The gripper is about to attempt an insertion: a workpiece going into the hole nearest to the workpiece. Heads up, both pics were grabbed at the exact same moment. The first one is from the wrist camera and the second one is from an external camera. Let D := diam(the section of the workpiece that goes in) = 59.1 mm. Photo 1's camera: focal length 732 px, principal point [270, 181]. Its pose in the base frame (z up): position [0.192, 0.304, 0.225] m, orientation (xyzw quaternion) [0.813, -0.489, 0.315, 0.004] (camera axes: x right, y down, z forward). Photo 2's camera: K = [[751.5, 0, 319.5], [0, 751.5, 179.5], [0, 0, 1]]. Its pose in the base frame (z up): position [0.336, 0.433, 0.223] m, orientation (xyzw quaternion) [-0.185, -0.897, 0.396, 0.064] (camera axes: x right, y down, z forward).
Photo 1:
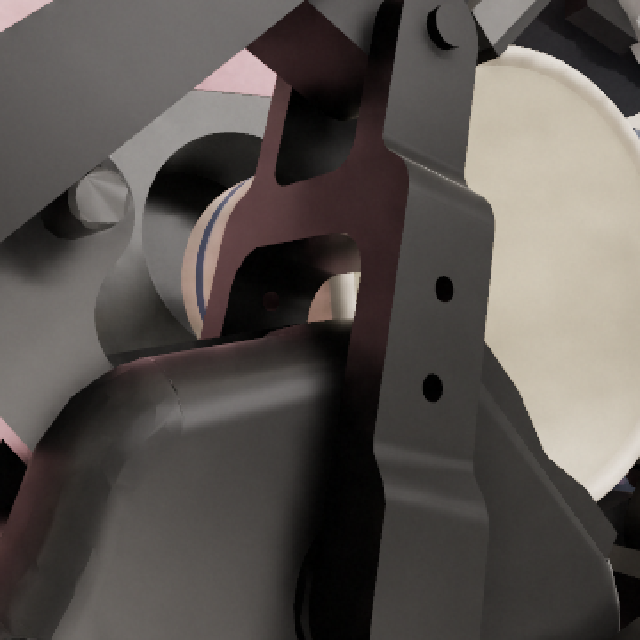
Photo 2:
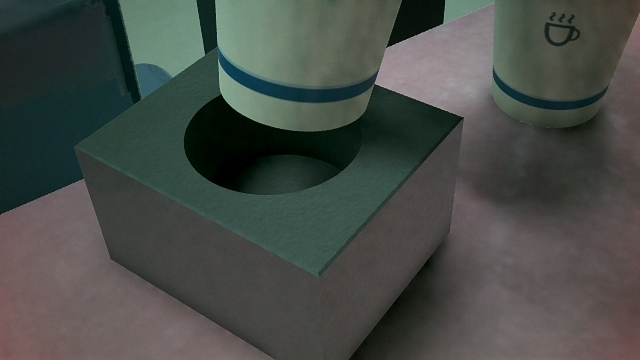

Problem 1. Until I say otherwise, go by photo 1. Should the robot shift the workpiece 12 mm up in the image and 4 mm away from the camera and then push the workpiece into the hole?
No. Tilt the workpiece's rear end 9° up in the image and 7° away from the camera, pivoting on its leading end. Then make that move, and slide it straight in.
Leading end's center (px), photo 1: [276, 277]
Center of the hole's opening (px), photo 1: [250, 239]
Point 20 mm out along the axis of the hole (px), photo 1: [290, 220]
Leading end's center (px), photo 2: [294, 90]
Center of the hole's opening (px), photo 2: [273, 132]
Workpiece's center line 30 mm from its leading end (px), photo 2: [305, 10]
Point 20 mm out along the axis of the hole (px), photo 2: [269, 85]
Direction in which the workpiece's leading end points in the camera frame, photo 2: [-0.14, 0.80, 0.59]
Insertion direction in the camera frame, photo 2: [0.03, 0.73, 0.68]
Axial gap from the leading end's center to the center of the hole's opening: 10 mm
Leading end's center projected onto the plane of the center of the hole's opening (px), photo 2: [295, 114]
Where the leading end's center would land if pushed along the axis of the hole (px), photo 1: [256, 285]

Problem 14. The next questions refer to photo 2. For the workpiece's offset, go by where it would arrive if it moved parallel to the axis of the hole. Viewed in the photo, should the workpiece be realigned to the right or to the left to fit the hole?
Left

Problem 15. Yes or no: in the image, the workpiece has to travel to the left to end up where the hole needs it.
Yes

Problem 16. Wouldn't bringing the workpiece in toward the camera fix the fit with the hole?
Yes

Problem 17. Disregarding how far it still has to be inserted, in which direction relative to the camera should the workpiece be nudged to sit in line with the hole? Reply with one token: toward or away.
toward
